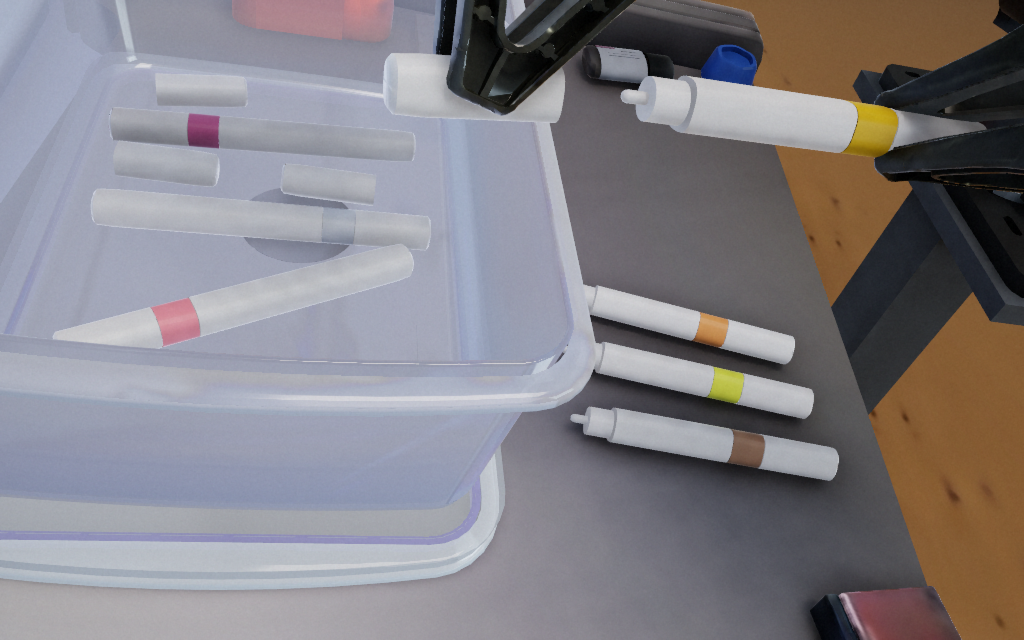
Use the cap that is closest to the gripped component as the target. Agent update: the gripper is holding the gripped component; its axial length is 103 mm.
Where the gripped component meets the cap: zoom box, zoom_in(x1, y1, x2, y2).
zoom_in(500, 0, 770, 270)
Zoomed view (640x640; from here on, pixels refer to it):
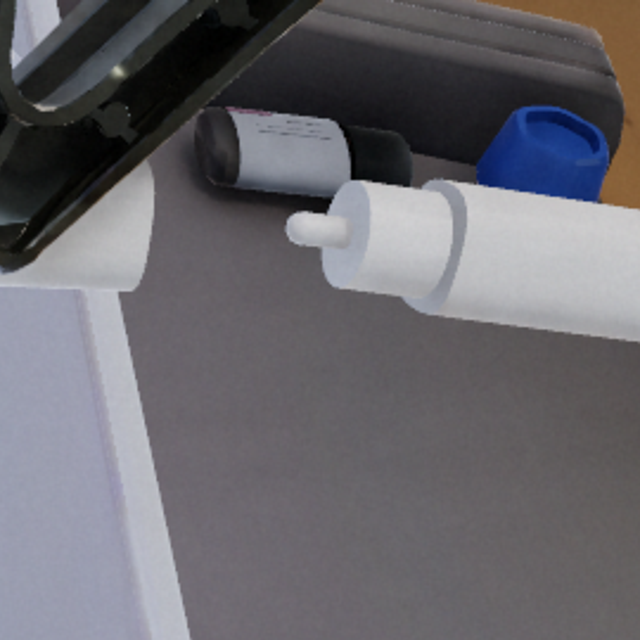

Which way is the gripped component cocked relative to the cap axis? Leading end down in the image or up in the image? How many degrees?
4° up

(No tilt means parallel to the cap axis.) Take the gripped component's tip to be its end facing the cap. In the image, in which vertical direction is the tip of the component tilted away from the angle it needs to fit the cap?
Up
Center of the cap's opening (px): (127, 219)
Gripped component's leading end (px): (287, 226)
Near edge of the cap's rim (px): (149, 221)
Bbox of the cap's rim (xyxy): [106, 158, 149, 279]
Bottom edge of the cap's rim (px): (123, 280)
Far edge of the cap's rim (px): (106, 218)
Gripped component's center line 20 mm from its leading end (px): (469, 251)
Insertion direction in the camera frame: [-0.95, 0.03, -0.32]
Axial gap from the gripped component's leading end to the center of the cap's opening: 17 mm
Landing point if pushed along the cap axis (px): (127, 217)
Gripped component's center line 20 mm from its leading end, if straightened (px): (469, 236)
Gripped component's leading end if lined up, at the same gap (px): (286, 228)
